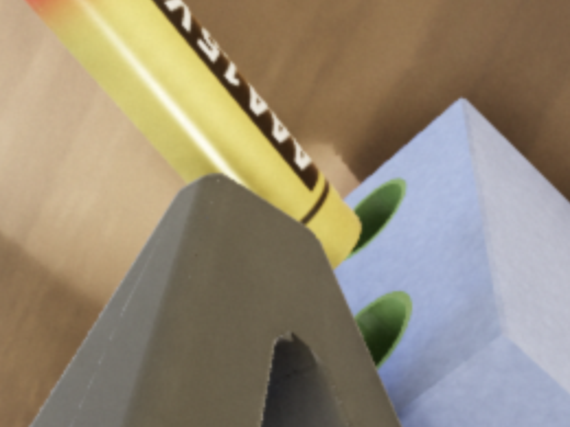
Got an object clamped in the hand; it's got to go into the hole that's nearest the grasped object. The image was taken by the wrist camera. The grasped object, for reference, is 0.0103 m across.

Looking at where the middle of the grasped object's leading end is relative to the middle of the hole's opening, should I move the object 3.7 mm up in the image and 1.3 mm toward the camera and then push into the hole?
Not yet. That move goes the wrong way. Tilt the object's rear end 7° down in the image and 8° away from the camera, pivoting on its leading end. Shift the object 3.7 mm down in the image and 1.3 mm toward the camera. Then guide it straight in.
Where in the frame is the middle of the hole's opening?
(363, 343)
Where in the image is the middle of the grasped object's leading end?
(325, 259)
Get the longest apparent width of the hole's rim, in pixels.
117
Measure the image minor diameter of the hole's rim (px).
47
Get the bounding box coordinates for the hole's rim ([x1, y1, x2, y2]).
[322, 297, 405, 391]
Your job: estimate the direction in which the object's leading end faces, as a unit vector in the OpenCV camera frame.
[0.59, 0.71, 0.39]
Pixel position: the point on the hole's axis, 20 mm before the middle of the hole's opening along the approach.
(213, 214)
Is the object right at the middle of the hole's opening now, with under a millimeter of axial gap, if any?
No
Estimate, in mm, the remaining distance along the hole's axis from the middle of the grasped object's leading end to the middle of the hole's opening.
8.3 mm
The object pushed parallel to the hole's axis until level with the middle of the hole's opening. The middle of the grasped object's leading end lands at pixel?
(383, 312)
